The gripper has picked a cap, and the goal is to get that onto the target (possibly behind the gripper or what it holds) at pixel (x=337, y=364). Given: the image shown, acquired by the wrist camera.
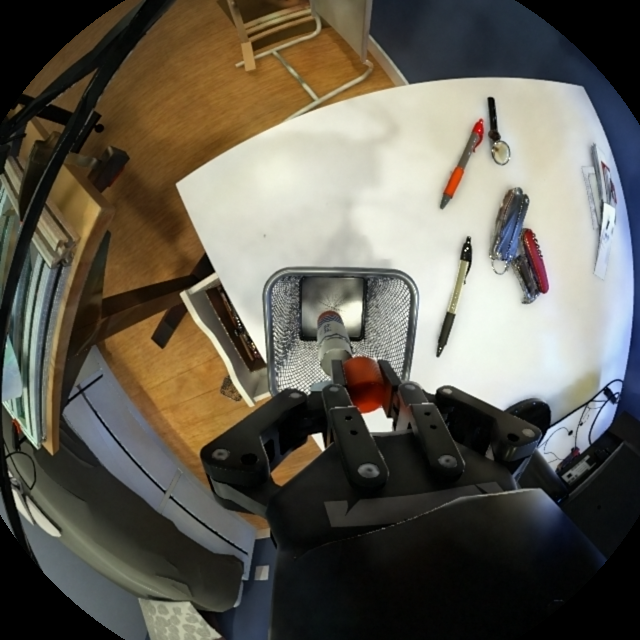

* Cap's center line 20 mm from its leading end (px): (363, 393)
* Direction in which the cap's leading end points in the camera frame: [-0.01, -0.44, 0.90]
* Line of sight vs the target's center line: 26°
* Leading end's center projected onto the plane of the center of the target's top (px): (356, 364)

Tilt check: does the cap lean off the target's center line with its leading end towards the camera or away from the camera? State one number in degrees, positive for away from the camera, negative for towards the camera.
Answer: -10

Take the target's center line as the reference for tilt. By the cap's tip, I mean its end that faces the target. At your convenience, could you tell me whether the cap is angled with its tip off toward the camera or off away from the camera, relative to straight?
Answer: Toward

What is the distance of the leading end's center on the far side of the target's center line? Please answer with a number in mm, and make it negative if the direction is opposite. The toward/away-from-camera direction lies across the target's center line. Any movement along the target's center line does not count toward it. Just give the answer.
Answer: 4.0
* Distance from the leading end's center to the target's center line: 13.6 mm
